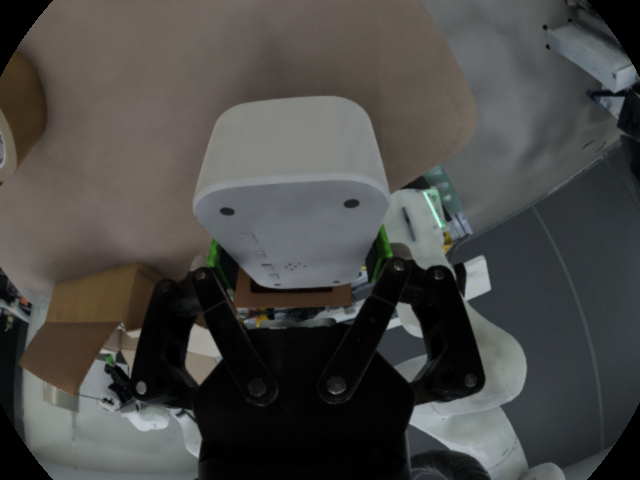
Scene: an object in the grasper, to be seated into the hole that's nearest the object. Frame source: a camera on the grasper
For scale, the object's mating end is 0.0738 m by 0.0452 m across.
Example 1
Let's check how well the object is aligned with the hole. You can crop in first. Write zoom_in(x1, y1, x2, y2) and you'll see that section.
zoom_in(200, 30, 580, 410)
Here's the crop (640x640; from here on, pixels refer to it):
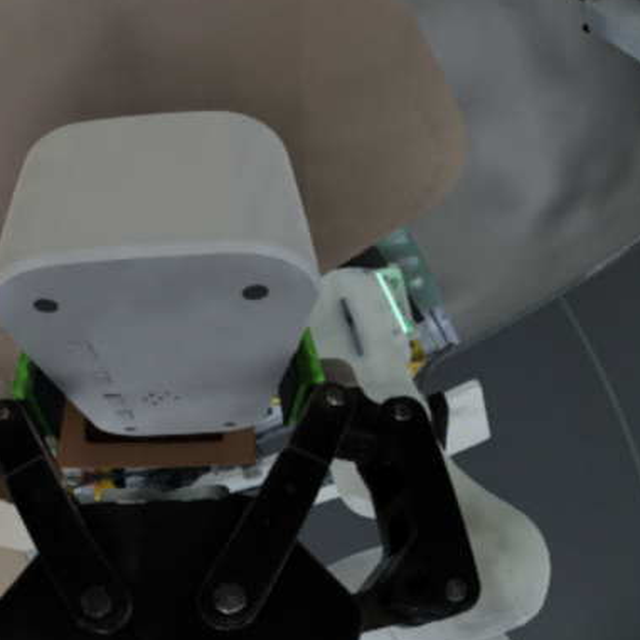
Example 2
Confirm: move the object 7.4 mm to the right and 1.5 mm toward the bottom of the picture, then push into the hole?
No. That move goes the wrong way. Tilt the object's back end 18 deg to the right and 10 deg toward the bottom of the picture, pivoting on its leading end. Move the object 7.4 mm to the left and 1.5 mm toward the bottom of the picture. Then slide it straight in.
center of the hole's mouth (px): (155,398)
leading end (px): (180,390)
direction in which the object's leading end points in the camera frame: [0.01, 0.41, 0.91]
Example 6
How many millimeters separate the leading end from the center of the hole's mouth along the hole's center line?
Hard to tell from nearly end-on: probably 16 to 39 mm. A side view would help.
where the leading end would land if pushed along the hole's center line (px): (169,396)
